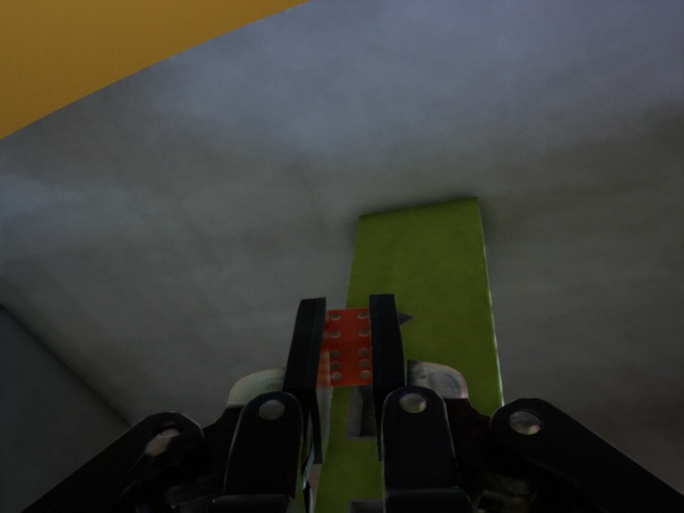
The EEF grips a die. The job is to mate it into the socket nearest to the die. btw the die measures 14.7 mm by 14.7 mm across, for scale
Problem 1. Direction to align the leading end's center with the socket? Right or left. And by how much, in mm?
2.9 mm right

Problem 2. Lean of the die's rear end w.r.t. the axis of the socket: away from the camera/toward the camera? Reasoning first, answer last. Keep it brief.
Leading end at (351, 367)
10 mm back along its center line: (349, 338)
If it were straight, that would be at (340, 344)
The difference has a component of 3.2 px away from the camera
At about 2.85 px/mm, that's 3.2 / 2.85 = 1.1 mm
Its rear end leans asin(1.1 / 10) = 6° that way, so its leading end points toward the camera
Answer: Away

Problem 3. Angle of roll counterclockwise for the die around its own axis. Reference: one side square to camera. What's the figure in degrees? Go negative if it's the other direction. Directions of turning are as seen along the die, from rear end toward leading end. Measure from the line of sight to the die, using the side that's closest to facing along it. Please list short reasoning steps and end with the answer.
Across its leading end, its midline runs from (324, 368) to (378, 365)
Square to the camera, that would run from (324, 369) to (378, 365)
So it's rolled about 2° clockwise
Answer: -2

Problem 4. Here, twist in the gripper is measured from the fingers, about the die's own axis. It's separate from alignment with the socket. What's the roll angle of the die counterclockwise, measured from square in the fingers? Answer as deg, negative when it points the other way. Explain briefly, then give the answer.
Across its leading end, its midline runs from (324, 368) to (378, 365)
Square in the fingers, that would run from (324, 368) to (378, 366)
So it's rolled about 1° counterclockwise
Answer: 1

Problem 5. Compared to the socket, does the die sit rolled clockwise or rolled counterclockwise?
Counterclockwise

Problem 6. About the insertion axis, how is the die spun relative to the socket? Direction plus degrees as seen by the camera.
CCW 9°

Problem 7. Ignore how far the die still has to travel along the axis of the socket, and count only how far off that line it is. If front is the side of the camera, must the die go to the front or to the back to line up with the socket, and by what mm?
To the front, 5.2 mm.

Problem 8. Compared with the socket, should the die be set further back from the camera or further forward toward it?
Further forward

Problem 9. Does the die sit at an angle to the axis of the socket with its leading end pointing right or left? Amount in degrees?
15 deg left
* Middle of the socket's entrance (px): (381, 407)
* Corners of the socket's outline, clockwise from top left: (355, 383), (412, 379), (411, 434), (349, 437)
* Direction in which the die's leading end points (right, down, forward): [0.07, 0.86, 0.50]
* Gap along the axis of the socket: 15.2 mm
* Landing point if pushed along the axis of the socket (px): (366, 397)
